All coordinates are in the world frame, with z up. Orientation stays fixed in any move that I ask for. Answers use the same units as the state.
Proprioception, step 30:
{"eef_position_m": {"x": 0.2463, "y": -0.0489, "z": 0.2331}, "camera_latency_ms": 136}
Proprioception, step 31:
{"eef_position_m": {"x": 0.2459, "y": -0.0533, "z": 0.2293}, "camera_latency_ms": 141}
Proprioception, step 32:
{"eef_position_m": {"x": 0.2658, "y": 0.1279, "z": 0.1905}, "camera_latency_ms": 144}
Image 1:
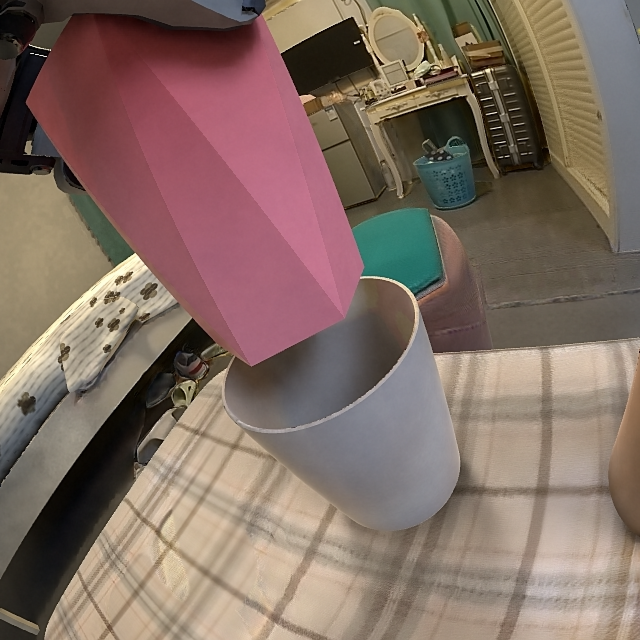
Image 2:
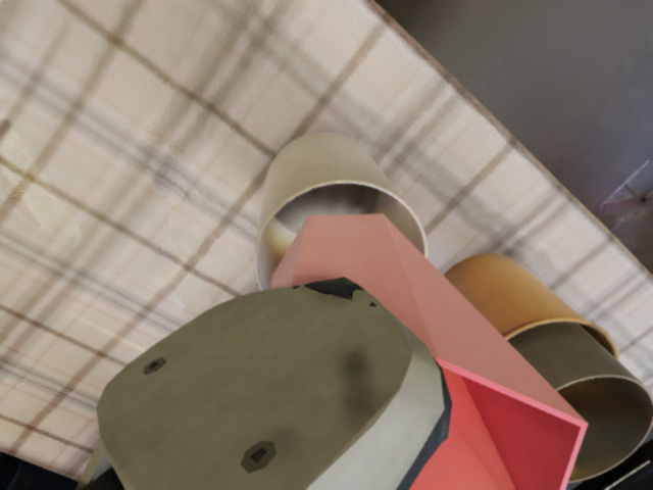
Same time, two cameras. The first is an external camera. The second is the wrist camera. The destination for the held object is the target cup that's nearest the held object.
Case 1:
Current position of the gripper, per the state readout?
{"x": 0.2658, "y": 0.1279, "z": 0.1905}
